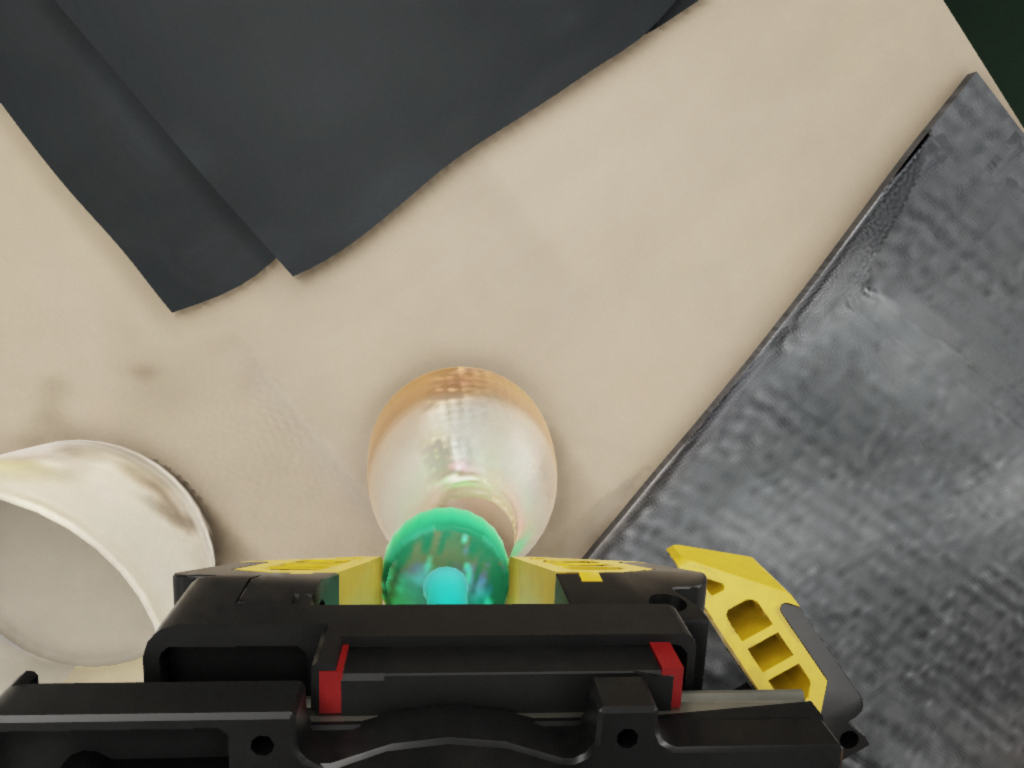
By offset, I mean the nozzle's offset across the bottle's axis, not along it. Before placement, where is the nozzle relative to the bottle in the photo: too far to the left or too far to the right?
It's too far to the left.
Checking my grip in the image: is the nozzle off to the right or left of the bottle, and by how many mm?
Left, 7 mm
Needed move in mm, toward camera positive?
2 mm
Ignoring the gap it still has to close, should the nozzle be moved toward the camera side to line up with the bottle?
Yes
